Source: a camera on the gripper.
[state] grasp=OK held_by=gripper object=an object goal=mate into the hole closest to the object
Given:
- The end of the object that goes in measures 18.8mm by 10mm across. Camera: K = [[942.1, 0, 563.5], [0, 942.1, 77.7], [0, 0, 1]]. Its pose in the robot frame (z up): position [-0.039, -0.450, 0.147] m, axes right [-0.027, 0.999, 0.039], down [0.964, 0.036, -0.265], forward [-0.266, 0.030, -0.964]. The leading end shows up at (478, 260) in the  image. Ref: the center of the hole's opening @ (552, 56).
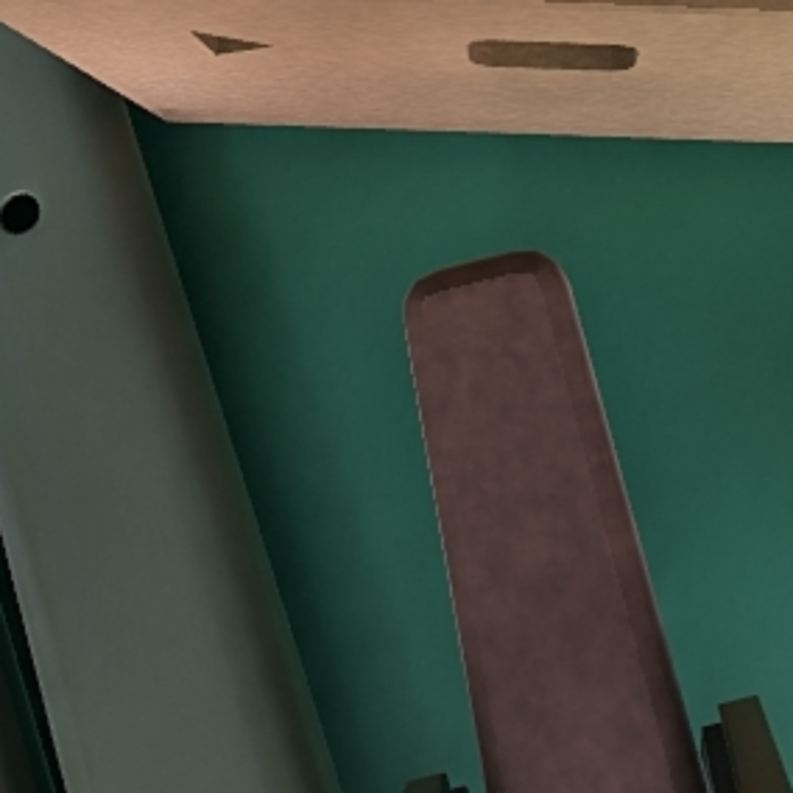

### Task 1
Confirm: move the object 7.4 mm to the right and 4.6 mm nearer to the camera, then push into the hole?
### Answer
No. Swing the object's tail end 15° to the left, pivoting on its leading end. Turn it 7° clockwise, as seen from its tail end. Then make that move, and slide it straight in.
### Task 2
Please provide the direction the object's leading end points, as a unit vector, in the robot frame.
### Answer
[-0.96, -0.26, 0.02]
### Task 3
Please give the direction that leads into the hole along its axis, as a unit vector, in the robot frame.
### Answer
[-1.00, 0.00, 0.00]
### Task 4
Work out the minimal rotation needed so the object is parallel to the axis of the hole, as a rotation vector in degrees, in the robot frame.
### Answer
[0, -1, -15]
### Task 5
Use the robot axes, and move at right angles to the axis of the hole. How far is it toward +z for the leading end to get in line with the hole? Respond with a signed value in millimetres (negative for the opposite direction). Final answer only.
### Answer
4.4
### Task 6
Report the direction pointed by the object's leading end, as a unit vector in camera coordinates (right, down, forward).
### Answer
[-0.24, -0.94, 0.23]
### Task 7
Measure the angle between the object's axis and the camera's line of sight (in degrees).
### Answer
86
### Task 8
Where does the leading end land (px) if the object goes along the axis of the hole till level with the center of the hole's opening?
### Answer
(488, 64)
